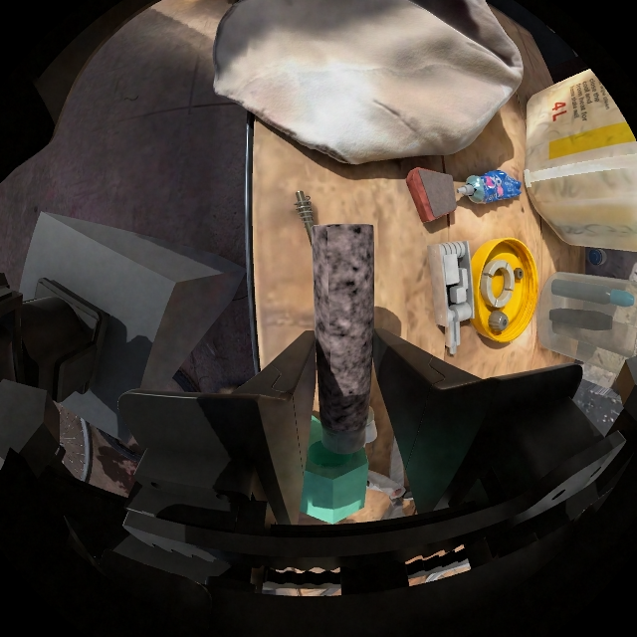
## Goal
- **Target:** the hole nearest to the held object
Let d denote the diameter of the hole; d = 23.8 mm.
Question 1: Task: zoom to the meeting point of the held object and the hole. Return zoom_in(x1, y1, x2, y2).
zoom_in(230, 250, 450, 470)
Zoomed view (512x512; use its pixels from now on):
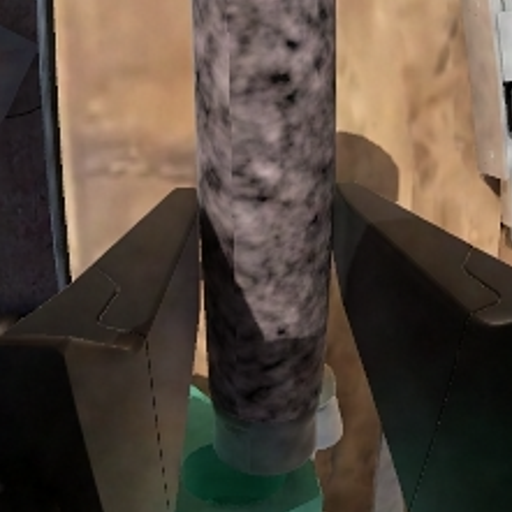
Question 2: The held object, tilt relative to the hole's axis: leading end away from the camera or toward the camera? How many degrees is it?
Away, 6.1°
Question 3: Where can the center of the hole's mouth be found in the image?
(233, 471)
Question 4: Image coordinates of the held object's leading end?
(264, 442)
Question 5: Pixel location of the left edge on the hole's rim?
(179, 470)
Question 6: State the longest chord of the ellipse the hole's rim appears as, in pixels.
106 px
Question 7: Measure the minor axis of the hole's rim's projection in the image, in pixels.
66 px
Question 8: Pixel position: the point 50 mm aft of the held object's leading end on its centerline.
(265, 233)
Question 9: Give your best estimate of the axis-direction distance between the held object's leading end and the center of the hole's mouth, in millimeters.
8.3 mm
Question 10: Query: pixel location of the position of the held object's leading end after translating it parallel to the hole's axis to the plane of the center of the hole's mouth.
(264, 471)
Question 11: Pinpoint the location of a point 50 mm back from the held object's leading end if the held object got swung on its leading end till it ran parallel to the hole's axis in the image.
(265, 222)
